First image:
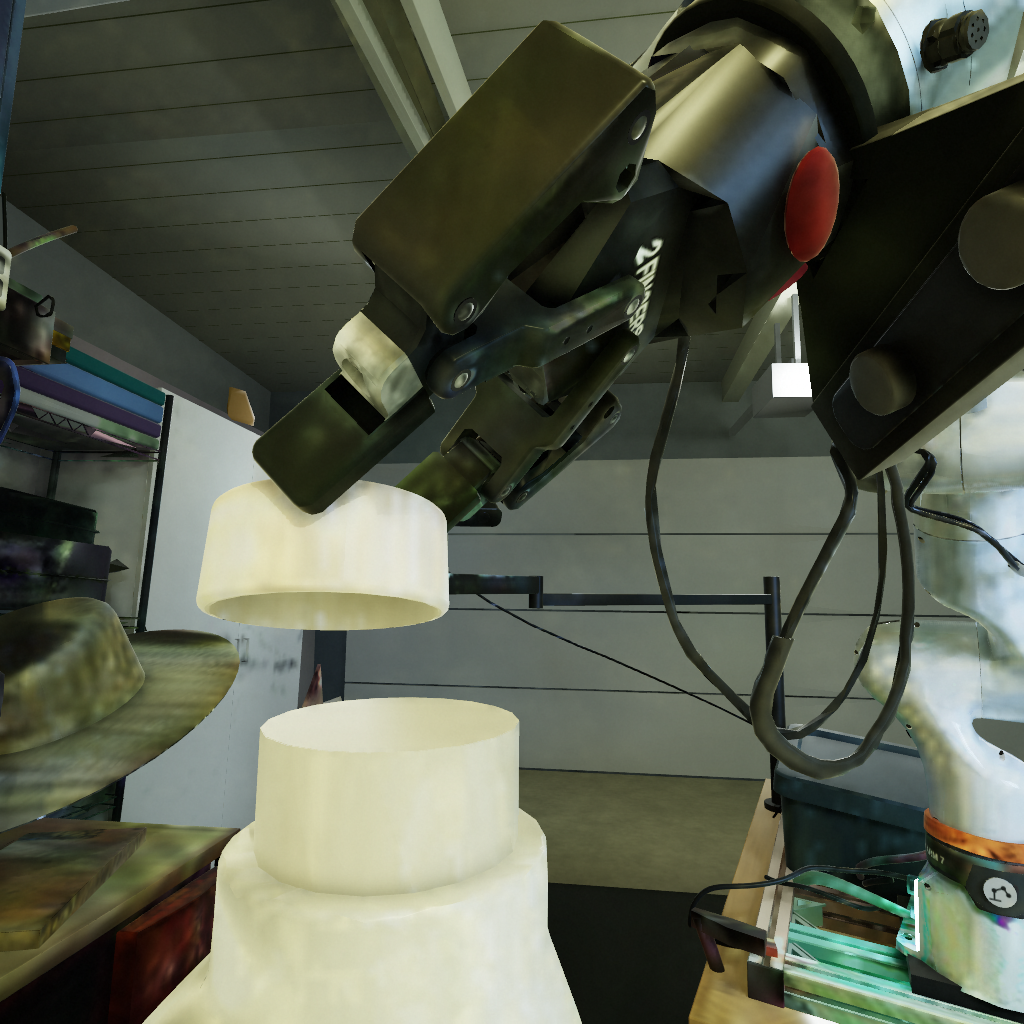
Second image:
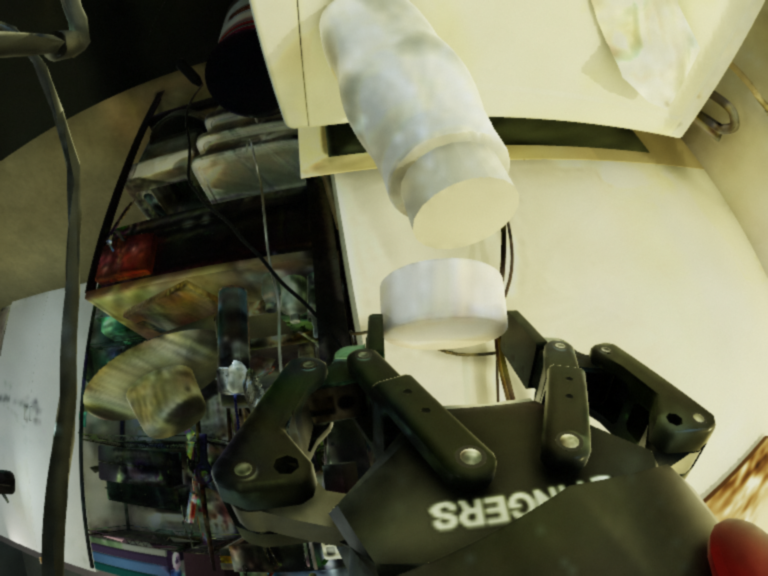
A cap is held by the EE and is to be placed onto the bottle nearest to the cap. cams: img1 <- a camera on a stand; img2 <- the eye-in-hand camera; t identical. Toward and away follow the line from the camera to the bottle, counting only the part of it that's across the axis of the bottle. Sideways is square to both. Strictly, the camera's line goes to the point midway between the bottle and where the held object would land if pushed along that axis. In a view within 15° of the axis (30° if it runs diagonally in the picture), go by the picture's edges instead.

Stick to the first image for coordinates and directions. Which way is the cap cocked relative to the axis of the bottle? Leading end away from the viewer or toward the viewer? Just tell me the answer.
toward
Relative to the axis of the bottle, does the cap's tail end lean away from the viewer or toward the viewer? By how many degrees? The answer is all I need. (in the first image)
away, 12°
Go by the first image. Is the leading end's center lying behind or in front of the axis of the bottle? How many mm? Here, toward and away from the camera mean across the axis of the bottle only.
behind, 24.0 mm
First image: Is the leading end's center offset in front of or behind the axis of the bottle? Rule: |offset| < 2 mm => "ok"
behind
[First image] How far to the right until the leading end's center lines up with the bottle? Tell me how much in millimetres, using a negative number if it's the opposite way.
16.1
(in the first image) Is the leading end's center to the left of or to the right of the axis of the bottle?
left
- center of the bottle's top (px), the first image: [394, 719]
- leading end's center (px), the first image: [328, 614]
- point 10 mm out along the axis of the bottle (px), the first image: [395, 673]
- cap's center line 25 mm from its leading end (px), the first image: [334, 522]
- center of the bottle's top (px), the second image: [467, 217]
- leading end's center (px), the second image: [441, 285]
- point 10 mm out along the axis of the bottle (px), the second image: [474, 233]
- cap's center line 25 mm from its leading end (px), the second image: [444, 333]
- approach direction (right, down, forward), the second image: [-0.21, -0.87, 0.44]
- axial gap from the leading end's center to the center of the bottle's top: 22.0 mm
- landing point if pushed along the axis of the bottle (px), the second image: [429, 248]
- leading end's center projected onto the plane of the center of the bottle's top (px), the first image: [324, 702]
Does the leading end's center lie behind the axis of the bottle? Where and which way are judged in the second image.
yes
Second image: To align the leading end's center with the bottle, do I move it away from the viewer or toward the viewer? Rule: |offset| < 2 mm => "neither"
toward
